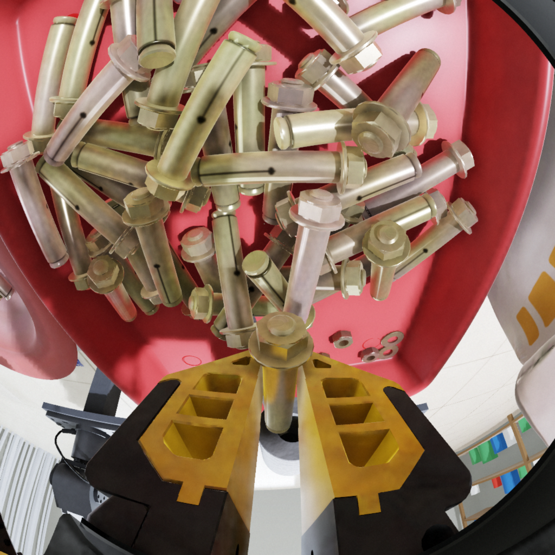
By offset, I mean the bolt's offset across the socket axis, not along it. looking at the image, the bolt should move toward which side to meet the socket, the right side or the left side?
the right side

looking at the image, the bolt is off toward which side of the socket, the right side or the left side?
the left side

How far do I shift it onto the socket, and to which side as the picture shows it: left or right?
7 mm to the right

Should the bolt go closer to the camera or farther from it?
Farther

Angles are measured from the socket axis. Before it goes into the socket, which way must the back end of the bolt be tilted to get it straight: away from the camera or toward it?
The back end must be tilted 8° toward the camera.
